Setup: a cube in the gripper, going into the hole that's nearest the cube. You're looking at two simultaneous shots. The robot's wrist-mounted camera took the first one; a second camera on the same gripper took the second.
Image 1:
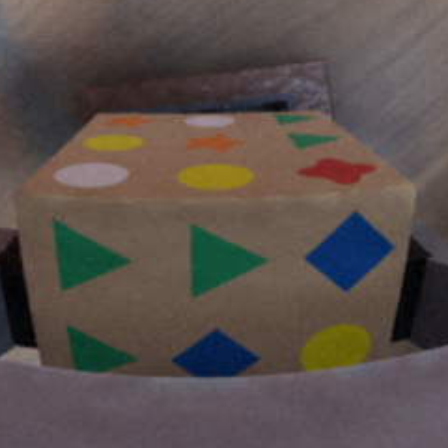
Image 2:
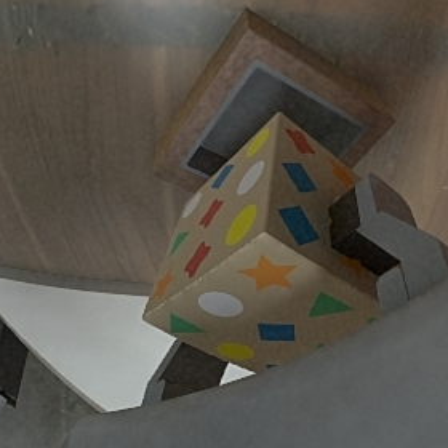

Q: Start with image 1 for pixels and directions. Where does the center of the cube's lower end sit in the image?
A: x=209, y=216
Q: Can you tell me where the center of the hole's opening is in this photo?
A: x=209, y=196
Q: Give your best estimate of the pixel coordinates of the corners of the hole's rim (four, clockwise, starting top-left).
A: x=114, y=119, x=287, y=99, x=303, y=265, x=134, y=282
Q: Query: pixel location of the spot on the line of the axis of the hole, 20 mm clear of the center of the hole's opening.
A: x=208, y=209
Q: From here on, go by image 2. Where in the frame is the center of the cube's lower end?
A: x=285, y=203
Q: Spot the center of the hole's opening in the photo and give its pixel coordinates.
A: x=274, y=148
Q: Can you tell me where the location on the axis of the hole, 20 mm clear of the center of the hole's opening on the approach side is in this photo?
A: x=280, y=179
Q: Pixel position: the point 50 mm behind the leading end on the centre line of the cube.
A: x=277, y=320
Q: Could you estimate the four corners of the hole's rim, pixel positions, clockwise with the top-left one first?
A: x=256, y=66, x=363, y=128, x=287, y=208, x=185, y=164
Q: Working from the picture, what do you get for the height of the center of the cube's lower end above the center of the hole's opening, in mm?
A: 32.4 mm
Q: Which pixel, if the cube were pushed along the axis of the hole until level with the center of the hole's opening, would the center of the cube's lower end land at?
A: x=275, y=149
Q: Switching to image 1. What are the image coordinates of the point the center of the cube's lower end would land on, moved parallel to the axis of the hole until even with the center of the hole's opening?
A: x=211, y=193
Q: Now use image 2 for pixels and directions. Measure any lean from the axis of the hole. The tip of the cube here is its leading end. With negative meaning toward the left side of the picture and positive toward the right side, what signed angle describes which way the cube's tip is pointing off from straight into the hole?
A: +9°
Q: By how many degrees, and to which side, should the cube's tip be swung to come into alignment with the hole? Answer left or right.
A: 9 degrees, left
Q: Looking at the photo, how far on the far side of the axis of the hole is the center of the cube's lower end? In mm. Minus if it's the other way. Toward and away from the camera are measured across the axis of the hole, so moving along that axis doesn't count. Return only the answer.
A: +1.1
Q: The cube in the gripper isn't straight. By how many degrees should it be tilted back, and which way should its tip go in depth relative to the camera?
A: 7°, tip toward the camera
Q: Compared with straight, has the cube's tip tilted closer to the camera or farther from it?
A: Farther from the camera.
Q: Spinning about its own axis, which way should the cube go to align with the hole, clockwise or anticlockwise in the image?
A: It should go anticlockwise.
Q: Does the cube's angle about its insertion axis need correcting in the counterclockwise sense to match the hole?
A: Yes.
